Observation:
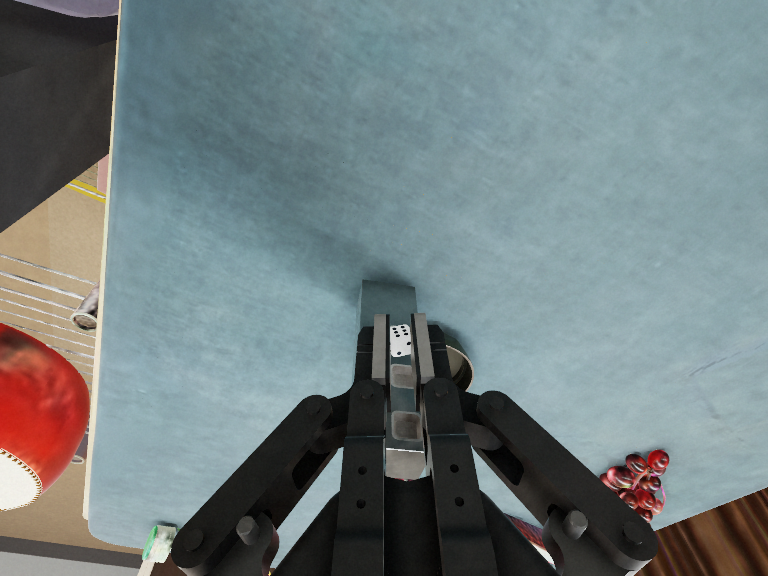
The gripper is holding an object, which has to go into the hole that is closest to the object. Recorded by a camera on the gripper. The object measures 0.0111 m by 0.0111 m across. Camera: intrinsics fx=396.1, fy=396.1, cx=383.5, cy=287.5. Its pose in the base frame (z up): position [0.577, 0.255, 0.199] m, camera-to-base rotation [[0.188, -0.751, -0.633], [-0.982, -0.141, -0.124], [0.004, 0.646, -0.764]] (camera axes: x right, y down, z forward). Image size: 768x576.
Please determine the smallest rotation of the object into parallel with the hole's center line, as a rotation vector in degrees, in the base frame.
[0, -7, -13]

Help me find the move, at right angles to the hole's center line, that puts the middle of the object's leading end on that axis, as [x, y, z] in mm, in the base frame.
[0.0, -7.0, -2.3]

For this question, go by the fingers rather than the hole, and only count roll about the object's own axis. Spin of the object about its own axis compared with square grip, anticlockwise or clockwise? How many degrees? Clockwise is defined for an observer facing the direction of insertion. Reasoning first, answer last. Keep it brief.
Across its leading end, its midline runs from (389, 352) to (411, 347)
Square in the fingers, that would run from (389, 349) to (411, 349)
So it's rolled about 15° anticlockwise
Answer: 15° anticlockwise

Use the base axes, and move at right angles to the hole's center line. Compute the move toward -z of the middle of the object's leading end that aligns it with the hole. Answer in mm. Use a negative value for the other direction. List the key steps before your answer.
Move to the right ≈ 6.0 mm, along [0.00, -0.96, 0.29]
Move away from the viewer ≈ 4.3 mm, along [0.00, -0.29, -0.96]
z: 6.0 × 0.29 + 4.3 × -0.96 = -2.4 mm
Answer: 2.4

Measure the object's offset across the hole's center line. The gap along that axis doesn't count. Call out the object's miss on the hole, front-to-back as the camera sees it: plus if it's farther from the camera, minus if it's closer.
-4.3 mm

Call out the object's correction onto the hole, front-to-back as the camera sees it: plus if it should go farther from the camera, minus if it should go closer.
+4.3 mm

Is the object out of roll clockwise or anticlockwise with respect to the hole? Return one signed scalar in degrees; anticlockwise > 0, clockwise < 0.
14

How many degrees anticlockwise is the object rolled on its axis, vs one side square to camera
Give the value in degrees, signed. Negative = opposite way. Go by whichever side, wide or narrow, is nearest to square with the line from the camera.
17
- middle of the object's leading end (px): (400, 349)
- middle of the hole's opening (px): (404, 376)
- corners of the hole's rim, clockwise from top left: (392, 365), (415, 367), (417, 387), (392, 385)
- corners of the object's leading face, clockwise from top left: (386, 344), (407, 340), (415, 354), (392, 359)
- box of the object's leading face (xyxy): [386, 340, 415, 359]
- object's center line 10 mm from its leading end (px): (400, 333)
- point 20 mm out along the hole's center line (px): (413, 350)
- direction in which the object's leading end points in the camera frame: [0.03, 0.83, 0.55]
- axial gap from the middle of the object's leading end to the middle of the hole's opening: 22.1 mm
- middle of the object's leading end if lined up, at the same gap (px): (414, 347)
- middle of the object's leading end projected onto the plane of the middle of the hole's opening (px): (391, 378)
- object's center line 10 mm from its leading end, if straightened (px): (405, 335)
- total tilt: 14°
